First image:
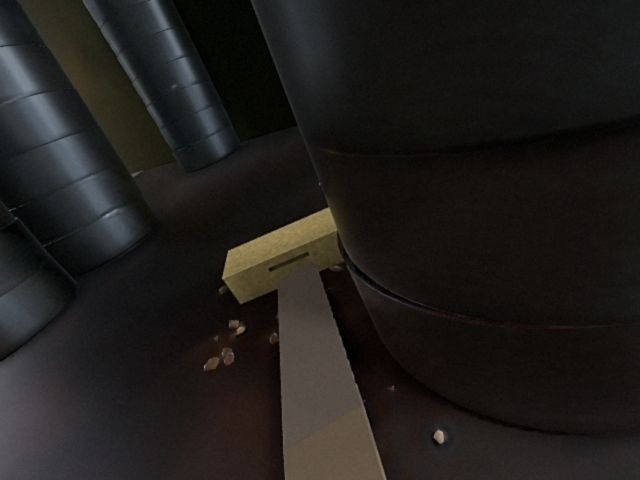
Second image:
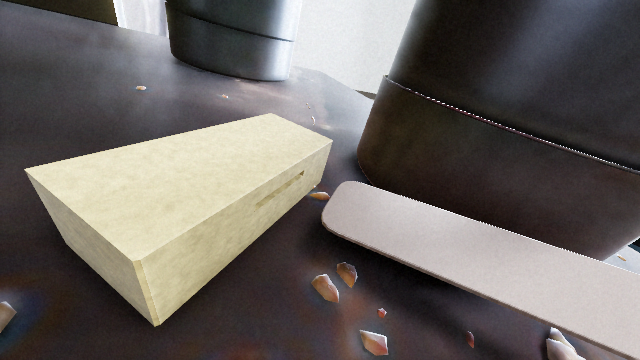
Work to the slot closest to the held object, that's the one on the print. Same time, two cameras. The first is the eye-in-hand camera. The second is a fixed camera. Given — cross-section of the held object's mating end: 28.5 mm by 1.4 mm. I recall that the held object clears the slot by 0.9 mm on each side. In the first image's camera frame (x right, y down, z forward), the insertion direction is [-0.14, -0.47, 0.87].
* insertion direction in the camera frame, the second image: [-0.86, -0.43, 0.27]
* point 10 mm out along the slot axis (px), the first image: (289, 269)
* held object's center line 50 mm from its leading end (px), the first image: (303, 314)
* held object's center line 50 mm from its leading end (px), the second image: (484, 255)
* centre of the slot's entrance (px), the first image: (288, 261)
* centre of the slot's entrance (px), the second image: (283, 187)
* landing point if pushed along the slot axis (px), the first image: (294, 256)
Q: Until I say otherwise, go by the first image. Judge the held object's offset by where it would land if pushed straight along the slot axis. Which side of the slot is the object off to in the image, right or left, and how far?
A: Right, 4.0 mm
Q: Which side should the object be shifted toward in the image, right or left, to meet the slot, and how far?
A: Left, 4.0 mm
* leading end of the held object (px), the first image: (295, 270)
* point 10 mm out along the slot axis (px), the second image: (305, 200)
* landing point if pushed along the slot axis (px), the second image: (291, 177)
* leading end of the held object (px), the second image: (330, 197)
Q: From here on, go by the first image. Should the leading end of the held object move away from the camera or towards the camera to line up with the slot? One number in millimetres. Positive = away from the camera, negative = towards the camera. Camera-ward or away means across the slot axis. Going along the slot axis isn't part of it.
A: +3.8
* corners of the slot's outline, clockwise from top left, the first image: (268, 268), (307, 251), (309, 255), (270, 271)
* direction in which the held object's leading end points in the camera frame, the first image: [-0.15, -0.36, 0.92]
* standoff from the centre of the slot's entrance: 17.2 mm
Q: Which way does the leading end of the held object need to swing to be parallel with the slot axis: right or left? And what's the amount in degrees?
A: right, 1°
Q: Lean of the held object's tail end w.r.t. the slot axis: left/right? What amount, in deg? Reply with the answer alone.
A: right, 1°
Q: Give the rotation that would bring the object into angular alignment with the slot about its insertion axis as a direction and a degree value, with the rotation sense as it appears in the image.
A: clockwise 8 deg
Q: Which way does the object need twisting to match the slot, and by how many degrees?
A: Clockwise, 8°
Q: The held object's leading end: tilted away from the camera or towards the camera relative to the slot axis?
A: away
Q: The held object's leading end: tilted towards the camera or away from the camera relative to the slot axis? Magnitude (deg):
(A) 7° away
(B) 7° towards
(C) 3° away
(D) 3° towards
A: A
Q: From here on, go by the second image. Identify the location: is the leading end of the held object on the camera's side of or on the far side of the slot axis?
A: far side
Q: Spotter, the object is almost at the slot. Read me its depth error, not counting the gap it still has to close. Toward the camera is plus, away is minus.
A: -2.6 mm
